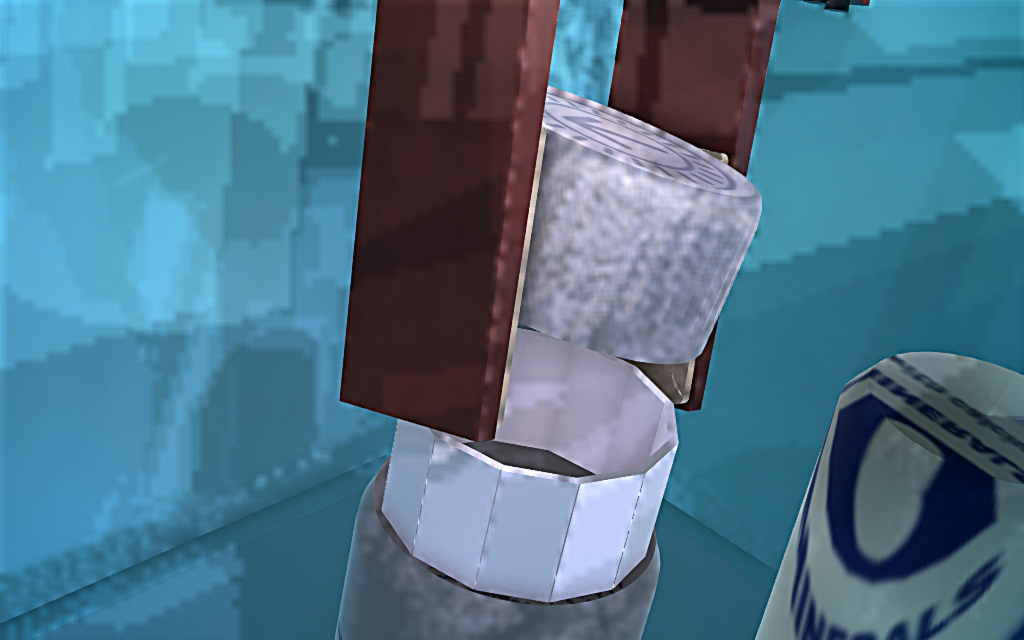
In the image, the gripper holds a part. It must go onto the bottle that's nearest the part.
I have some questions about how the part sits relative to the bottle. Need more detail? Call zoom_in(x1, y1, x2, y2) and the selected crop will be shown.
zoom_in(190, 30, 800, 640)
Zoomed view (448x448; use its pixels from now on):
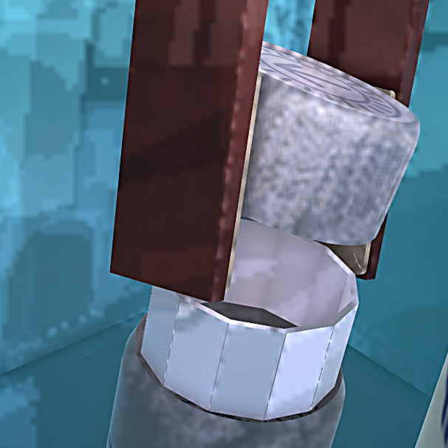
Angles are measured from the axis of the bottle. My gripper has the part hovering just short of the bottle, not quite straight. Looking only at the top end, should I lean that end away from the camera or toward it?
Toward the camera.
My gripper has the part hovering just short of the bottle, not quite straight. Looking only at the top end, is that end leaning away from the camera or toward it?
Away from the camera.
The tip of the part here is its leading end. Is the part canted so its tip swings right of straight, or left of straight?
Left
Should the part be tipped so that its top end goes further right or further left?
left
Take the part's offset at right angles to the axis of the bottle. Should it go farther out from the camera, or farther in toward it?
Farther in toward the camera, 7.1 mm.
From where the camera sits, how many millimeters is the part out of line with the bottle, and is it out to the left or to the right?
2.3 mm, to the left
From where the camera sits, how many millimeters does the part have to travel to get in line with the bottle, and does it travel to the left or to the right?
2.3 mm, to the right
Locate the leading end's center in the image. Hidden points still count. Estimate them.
[265, 188]
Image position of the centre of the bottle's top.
[258, 270]
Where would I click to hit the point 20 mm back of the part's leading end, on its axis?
[305, 94]
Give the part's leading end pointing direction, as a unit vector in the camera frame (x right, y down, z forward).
[-0.37, 0.89, 0.28]
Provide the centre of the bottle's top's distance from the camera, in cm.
21.7 cm
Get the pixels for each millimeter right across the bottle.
5.1
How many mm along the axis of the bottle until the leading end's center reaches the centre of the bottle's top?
14.3 mm
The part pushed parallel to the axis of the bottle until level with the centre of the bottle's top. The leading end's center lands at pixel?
[251, 250]
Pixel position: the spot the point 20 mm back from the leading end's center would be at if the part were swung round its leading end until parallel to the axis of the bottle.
[287, 95]
